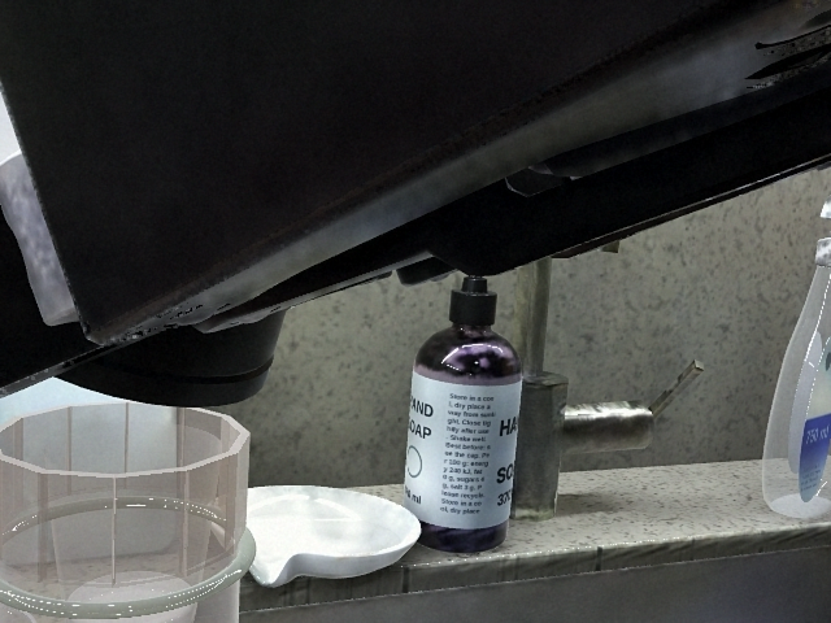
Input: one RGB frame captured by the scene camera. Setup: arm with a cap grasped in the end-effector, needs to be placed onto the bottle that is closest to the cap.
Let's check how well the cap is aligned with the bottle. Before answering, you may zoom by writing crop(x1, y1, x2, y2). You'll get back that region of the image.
crop(0, 213, 410, 623)
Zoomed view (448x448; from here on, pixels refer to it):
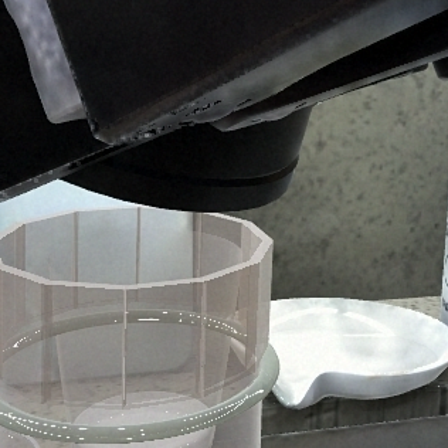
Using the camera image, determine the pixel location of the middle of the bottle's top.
x=133, y=241
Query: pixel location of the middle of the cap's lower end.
x=137, y=133
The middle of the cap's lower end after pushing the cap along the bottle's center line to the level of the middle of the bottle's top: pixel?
x=134, y=240
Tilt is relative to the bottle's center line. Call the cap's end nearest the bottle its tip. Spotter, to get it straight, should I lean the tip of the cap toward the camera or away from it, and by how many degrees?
Toward the camera, 11°
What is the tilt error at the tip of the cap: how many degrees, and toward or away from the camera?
11° away from the camera
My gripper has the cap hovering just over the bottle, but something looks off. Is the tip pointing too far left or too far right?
Too far left.
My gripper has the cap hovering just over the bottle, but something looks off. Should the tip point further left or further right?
Further right.
